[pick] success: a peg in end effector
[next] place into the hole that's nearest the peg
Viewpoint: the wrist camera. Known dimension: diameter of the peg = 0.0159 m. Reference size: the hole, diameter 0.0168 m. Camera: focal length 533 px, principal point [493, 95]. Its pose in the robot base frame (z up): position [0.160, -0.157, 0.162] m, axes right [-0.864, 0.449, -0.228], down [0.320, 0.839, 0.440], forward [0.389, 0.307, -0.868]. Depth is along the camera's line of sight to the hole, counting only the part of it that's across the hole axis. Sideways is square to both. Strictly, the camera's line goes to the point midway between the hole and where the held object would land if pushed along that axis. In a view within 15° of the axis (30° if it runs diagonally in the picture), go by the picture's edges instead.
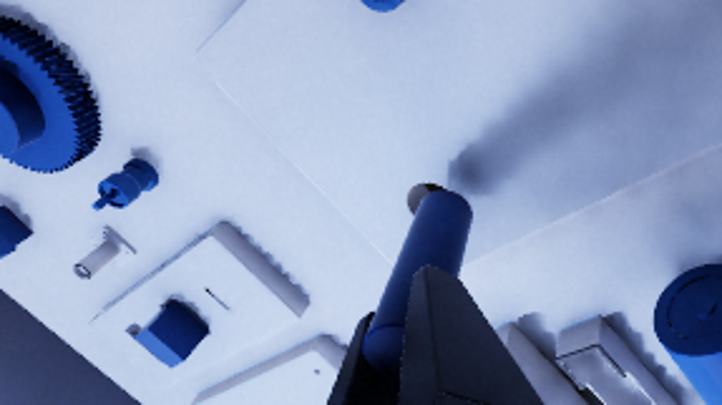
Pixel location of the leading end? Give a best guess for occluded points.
[445, 212]
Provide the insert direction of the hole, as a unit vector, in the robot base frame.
[0.00, 0.00, -1.00]
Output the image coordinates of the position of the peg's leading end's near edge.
[456, 191]
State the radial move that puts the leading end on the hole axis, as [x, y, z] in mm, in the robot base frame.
[10.6, 2.5, 0.0]
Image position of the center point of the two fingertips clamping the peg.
[410, 300]
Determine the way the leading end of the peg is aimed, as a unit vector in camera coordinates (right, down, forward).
[0.11, -0.39, 0.92]
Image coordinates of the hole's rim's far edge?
[423, 222]
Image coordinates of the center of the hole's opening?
[431, 205]
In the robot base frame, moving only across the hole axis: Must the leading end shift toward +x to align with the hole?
Yes
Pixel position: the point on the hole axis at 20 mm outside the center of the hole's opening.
[408, 249]
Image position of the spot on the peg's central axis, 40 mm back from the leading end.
[411, 320]
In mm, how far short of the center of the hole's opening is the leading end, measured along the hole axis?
11 mm
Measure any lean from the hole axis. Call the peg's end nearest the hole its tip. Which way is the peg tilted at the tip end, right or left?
Left
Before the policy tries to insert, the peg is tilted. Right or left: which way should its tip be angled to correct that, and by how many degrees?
Right, 5 degrees
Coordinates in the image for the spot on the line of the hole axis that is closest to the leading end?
[420, 227]
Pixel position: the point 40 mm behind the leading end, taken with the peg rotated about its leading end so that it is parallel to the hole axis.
[390, 326]
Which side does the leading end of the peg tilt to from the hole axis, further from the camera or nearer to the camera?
Further
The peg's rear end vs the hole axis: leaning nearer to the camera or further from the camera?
Nearer
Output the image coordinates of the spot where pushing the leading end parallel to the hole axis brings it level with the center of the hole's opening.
[456, 190]
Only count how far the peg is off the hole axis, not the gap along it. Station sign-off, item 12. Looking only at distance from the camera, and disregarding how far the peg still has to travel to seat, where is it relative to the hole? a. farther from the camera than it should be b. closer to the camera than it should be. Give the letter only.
b
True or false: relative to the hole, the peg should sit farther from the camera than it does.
True
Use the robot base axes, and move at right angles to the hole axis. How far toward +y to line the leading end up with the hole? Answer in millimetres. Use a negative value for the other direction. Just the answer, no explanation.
2
